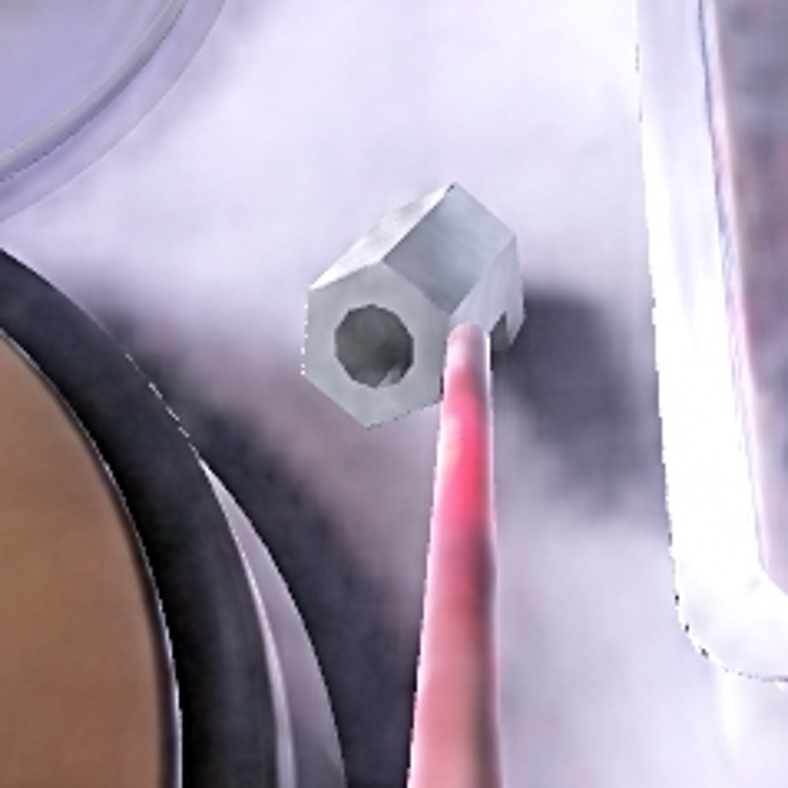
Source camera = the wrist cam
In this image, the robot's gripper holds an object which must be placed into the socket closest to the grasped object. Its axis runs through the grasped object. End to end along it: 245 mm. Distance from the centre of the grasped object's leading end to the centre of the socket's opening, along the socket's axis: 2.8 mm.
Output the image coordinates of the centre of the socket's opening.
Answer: (374, 347)
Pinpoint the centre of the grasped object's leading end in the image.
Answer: (468, 341)
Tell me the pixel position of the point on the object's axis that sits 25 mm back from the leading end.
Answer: (466, 403)
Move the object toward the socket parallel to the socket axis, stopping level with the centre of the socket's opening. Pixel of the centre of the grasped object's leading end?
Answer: (472, 336)
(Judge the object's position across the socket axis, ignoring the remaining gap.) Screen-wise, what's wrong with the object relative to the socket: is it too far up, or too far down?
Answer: It's too far up on the screen.
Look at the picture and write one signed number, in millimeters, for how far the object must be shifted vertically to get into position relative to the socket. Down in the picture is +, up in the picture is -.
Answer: +3.0 mm
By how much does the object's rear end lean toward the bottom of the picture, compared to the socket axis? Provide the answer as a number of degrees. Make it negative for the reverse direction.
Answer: 1
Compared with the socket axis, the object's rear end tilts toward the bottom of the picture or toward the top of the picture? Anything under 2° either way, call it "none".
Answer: none
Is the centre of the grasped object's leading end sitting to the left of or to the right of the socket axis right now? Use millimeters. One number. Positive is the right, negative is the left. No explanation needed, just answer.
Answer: 15.5
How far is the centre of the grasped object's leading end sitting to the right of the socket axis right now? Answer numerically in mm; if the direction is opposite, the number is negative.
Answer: 15.5
